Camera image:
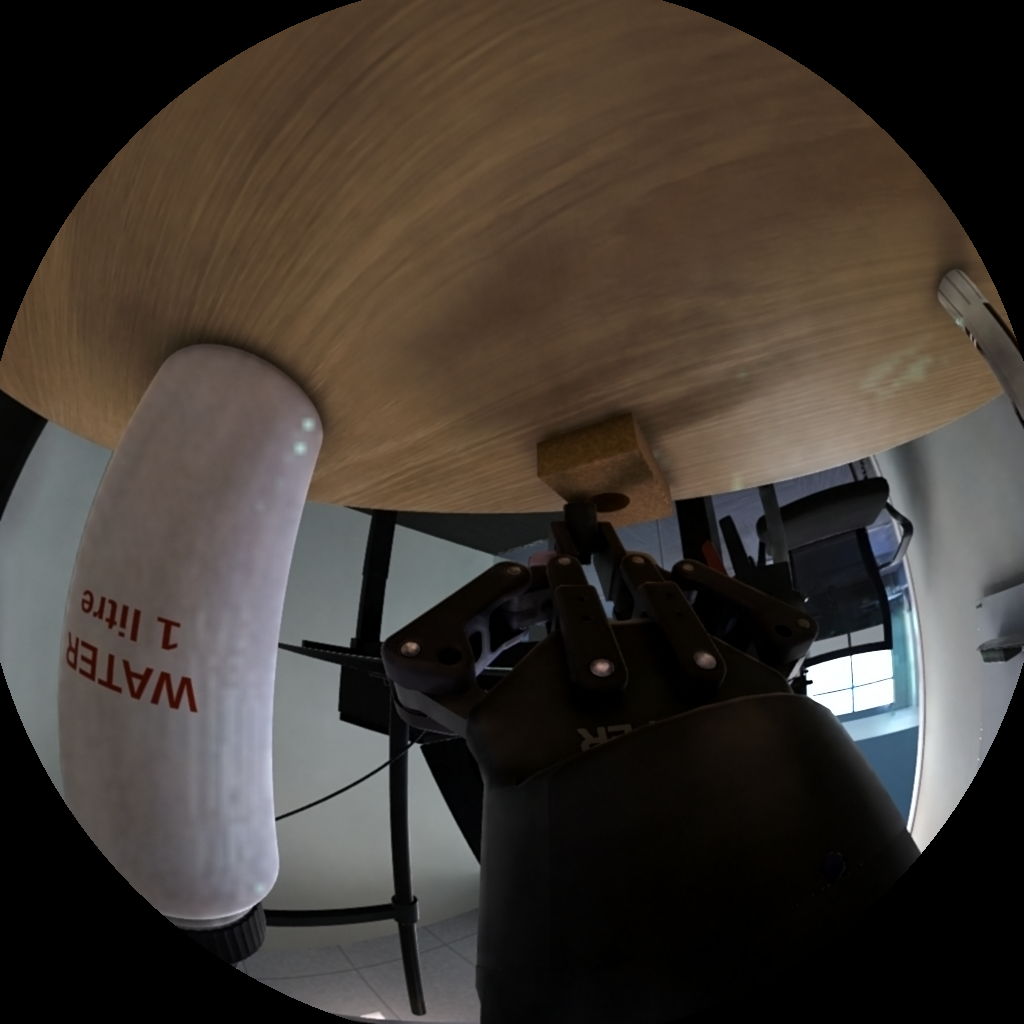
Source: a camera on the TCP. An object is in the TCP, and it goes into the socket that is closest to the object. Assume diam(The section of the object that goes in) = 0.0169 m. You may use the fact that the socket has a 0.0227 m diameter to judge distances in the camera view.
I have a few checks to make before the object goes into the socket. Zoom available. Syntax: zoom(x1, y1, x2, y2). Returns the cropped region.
zoom(480, 430, 660, 610)
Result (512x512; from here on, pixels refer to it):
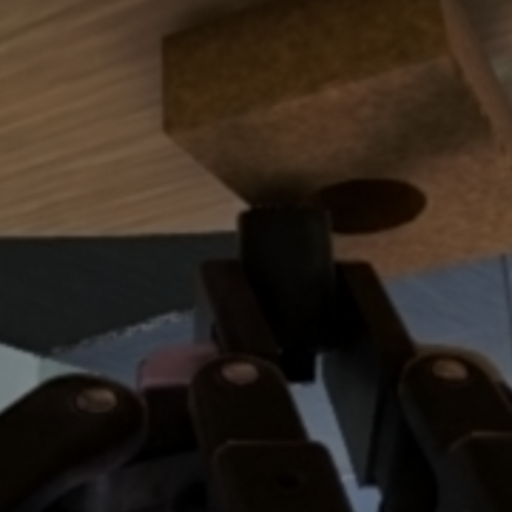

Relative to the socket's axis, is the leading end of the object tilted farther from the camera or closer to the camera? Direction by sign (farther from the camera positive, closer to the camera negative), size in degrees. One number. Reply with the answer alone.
-14

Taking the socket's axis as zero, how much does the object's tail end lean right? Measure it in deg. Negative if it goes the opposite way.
-3

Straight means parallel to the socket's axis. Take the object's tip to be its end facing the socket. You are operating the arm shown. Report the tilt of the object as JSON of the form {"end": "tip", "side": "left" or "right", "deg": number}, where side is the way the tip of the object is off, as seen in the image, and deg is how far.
{"end": "tip", "side": "right", "deg": 3}

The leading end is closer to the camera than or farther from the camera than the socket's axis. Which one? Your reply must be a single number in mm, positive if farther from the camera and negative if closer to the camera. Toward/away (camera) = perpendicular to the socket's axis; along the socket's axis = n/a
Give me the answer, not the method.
-7.2

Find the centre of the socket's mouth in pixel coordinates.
[362, 208]

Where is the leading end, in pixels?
[283, 213]

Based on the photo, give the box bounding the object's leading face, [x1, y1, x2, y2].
[236, 204, 330, 222]

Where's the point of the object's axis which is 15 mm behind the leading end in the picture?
[285, 302]

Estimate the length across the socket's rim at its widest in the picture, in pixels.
131

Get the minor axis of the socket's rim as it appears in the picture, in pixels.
56

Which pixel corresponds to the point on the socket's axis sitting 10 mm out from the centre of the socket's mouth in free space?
[367, 261]

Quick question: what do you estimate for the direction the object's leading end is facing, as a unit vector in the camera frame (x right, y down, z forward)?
[0.01, -0.99, 0.17]

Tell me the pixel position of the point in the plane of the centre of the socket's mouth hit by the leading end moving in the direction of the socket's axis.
[282, 196]

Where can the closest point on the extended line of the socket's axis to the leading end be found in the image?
[363, 224]
